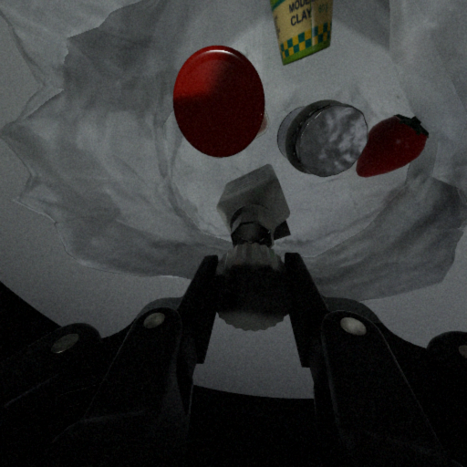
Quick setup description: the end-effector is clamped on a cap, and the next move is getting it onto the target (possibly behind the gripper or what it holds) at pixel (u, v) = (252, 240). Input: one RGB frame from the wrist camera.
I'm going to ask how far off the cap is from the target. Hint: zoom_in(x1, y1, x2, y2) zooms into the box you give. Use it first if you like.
zoom_in(180, 180, 330, 330)
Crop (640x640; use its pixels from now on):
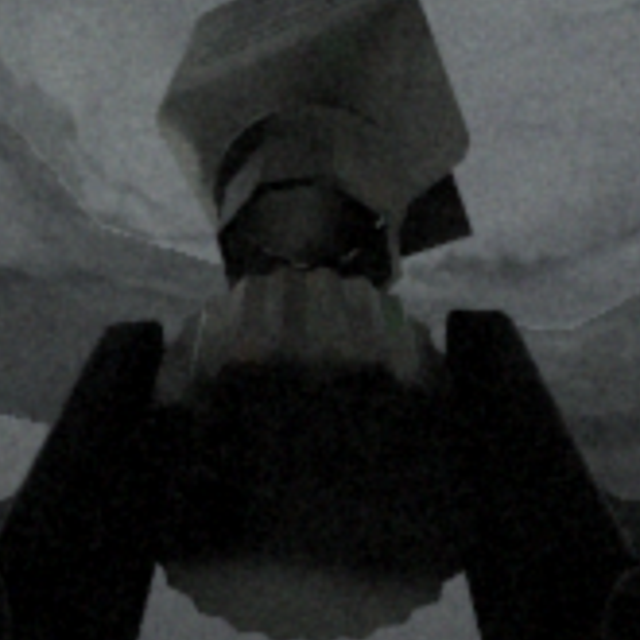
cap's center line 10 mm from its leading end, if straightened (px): [301, 469]
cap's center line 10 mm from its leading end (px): [302, 453]
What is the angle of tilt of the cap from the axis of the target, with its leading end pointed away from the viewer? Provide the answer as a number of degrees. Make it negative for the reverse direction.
11.8
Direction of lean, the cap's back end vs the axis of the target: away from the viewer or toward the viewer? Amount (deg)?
toward, 11.8 degrees
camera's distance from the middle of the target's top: 11.7 cm
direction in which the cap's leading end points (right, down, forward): [0.09, -0.32, 0.94]
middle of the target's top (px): [310, 257]
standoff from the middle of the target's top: 30.7 mm
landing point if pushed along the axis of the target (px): [305, 256]
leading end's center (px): [302, 401]
